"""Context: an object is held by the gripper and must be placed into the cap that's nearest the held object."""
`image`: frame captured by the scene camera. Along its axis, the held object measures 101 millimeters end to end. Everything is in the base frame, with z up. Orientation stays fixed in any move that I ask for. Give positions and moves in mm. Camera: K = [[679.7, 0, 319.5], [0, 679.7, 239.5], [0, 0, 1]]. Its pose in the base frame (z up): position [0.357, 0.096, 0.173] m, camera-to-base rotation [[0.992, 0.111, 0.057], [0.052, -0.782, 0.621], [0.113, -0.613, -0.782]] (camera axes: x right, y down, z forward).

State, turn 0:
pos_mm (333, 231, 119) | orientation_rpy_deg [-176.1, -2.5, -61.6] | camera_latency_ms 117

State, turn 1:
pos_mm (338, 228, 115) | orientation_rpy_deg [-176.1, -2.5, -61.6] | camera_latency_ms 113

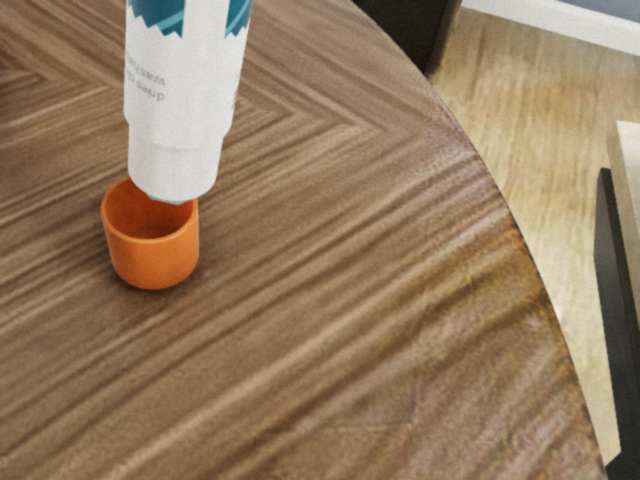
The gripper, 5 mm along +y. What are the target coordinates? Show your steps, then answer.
Now at (338, 228, 115)
Move by (0, 5, 0)
x: 338 + 0 = 338
y: 228 + 5 = 233
z: 115 + 0 = 115
Answer: (338, 233, 115)
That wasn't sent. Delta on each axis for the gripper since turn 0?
(5, -3, -4)
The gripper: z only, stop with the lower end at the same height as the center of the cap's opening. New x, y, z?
(338, 228, 107)
